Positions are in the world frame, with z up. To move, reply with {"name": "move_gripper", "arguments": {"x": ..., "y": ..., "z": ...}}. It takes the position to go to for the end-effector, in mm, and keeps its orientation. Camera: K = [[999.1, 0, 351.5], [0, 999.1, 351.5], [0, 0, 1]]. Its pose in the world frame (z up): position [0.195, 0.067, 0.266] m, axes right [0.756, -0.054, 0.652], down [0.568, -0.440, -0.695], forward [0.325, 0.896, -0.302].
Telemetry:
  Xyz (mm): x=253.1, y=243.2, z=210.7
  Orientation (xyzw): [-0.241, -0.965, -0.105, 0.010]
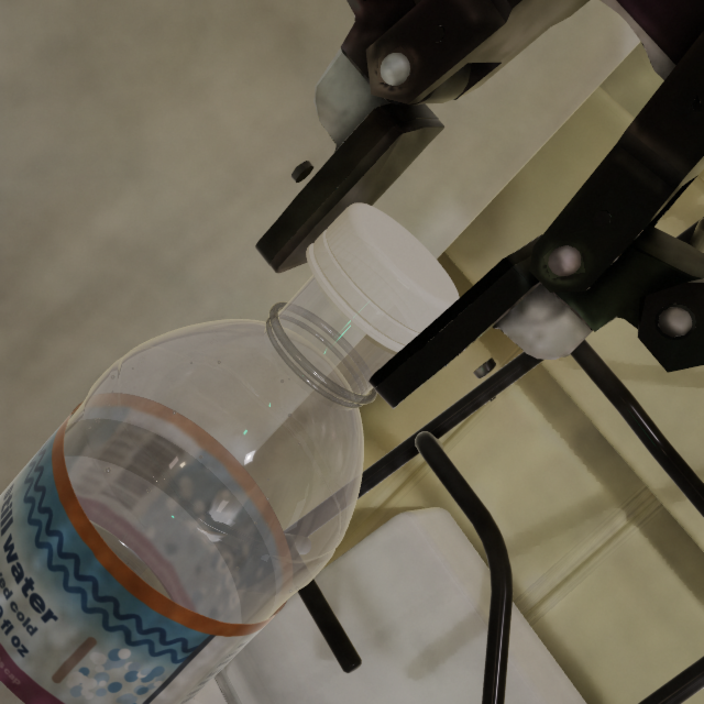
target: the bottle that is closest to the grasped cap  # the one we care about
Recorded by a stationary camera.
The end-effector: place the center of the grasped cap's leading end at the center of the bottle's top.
{"name": "move_gripper", "arguments": {"x": 258.1, "y": 254.3, "z": 194.4}}

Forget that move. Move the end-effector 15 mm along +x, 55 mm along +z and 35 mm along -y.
{"name": "move_gripper", "arguments": {"x": 268.1, "y": 208.2, "z": 265.7}}
